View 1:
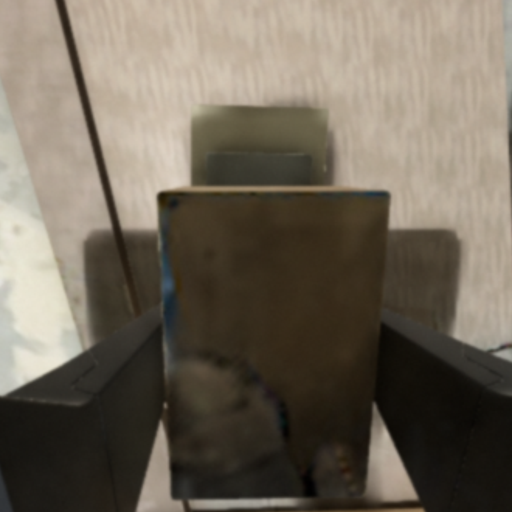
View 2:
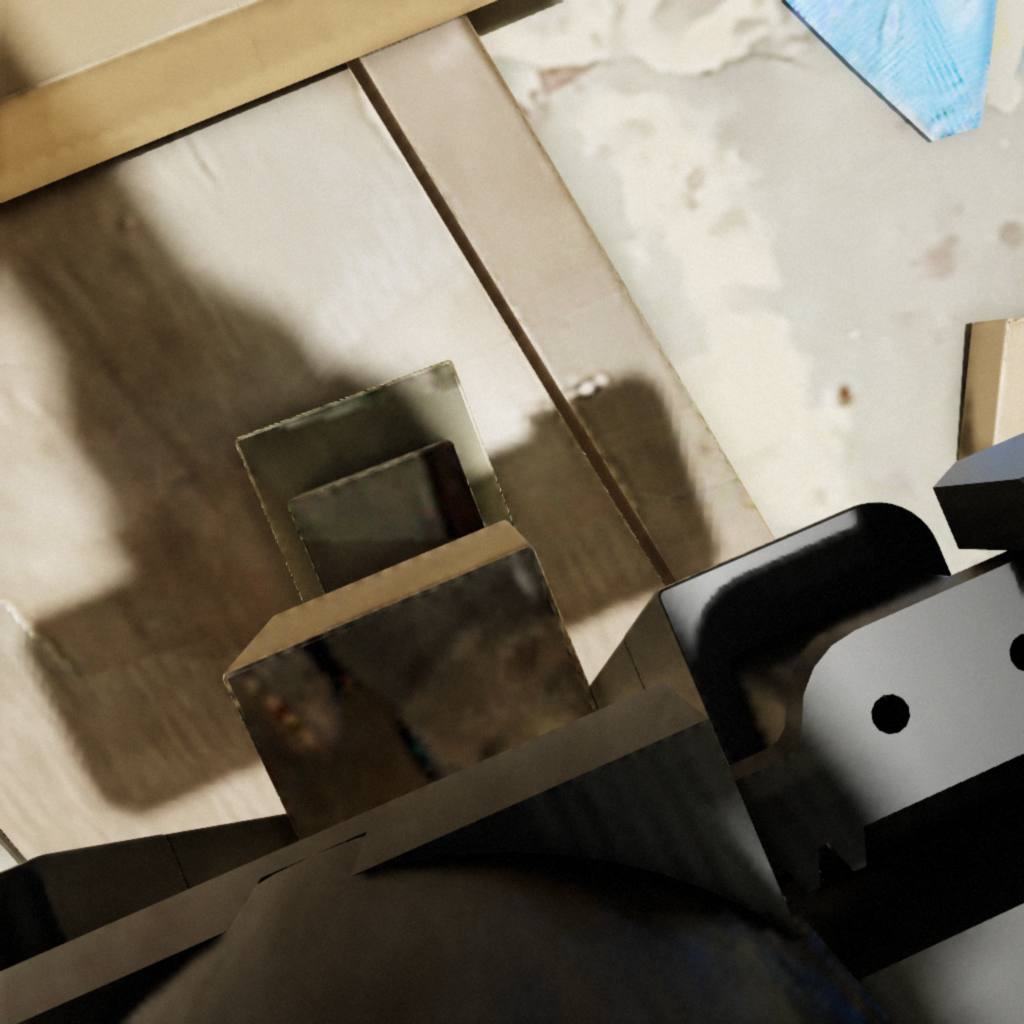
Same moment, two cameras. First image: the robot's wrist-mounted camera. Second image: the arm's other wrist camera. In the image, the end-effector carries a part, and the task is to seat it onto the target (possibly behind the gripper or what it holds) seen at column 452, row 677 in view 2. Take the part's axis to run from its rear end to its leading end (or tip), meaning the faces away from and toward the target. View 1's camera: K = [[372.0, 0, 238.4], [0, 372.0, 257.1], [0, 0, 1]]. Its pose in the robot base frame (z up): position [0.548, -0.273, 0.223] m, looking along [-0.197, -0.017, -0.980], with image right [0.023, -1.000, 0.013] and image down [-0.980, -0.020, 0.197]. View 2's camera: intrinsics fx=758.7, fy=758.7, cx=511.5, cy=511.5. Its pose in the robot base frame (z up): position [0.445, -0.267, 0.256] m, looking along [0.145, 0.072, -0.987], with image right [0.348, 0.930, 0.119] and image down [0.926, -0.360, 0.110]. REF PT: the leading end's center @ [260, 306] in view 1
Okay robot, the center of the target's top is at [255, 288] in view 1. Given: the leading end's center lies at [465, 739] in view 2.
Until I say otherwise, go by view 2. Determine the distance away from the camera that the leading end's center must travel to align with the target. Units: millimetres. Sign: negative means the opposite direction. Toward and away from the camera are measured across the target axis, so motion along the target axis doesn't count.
-2.9
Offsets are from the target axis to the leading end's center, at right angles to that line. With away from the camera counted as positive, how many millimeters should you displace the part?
-2.9 mm
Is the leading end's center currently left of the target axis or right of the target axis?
Right
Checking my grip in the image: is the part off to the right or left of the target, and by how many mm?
Right, 0.9 mm
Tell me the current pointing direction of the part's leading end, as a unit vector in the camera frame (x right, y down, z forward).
[-0.11, -0.10, 0.99]
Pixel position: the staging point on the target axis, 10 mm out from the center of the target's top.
[454, 691]
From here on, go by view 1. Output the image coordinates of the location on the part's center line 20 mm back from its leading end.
[265, 330]
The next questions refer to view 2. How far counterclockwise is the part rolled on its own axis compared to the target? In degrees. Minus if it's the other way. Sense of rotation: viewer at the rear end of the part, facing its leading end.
1
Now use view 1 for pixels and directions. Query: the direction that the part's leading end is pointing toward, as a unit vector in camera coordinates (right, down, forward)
[-0.02, -0.21, 0.98]
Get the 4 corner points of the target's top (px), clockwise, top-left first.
[204, 150], [314, 153], [298, 408], [203, 406]
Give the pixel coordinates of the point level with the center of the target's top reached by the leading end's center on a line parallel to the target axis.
[254, 281]
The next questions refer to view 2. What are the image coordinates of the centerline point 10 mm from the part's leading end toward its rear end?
[467, 760]
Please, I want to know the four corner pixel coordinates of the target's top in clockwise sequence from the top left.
[282, 500], [453, 436], [605, 836], [451, 902]
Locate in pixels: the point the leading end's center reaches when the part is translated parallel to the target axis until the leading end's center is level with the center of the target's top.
[457, 687]
